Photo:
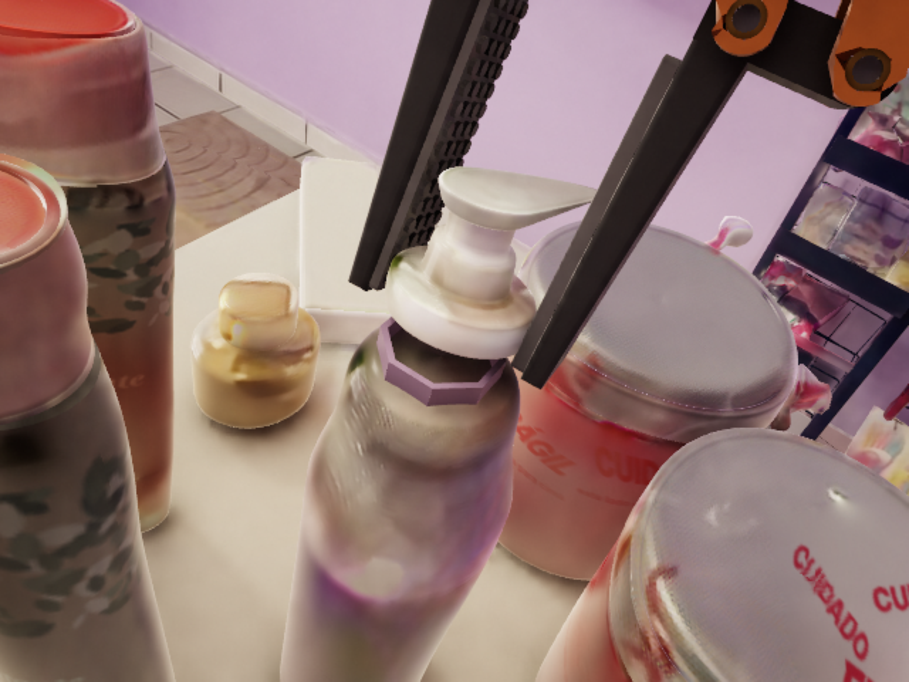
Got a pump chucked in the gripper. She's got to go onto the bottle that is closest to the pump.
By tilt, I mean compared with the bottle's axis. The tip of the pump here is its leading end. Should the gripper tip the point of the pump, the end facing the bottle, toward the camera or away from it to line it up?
Away from it
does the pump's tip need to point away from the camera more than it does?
yes
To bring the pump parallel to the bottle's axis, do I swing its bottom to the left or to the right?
right
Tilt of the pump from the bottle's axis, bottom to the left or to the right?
left
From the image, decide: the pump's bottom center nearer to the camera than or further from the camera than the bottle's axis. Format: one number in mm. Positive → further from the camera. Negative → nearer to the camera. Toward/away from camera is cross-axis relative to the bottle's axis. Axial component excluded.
5.3
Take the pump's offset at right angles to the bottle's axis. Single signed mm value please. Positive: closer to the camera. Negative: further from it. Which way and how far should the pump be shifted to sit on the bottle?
5.3
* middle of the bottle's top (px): [444, 343]
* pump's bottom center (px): [457, 315]
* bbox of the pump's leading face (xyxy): [383, 276, 528, 361]
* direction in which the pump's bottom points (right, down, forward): [-0.29, 0.81, 0.50]
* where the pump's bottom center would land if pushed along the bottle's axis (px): [453, 328]
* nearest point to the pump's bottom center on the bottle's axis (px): [447, 330]
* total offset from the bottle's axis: 5.4 mm
